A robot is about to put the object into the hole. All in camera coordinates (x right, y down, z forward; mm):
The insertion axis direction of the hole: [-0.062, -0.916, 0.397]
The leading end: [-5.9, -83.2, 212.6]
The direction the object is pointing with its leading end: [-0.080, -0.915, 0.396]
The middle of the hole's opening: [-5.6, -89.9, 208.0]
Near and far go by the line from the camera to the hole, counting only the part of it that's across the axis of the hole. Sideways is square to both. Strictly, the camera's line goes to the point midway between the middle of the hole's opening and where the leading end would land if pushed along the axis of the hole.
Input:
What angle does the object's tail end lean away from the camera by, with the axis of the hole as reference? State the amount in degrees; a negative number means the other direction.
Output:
0

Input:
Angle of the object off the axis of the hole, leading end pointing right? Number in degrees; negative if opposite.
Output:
-1

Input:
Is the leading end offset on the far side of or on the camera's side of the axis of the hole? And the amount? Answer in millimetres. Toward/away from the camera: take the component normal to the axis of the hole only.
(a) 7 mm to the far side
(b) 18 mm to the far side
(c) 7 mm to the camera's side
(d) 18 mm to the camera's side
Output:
a

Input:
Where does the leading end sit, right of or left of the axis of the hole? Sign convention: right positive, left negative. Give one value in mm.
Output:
-1
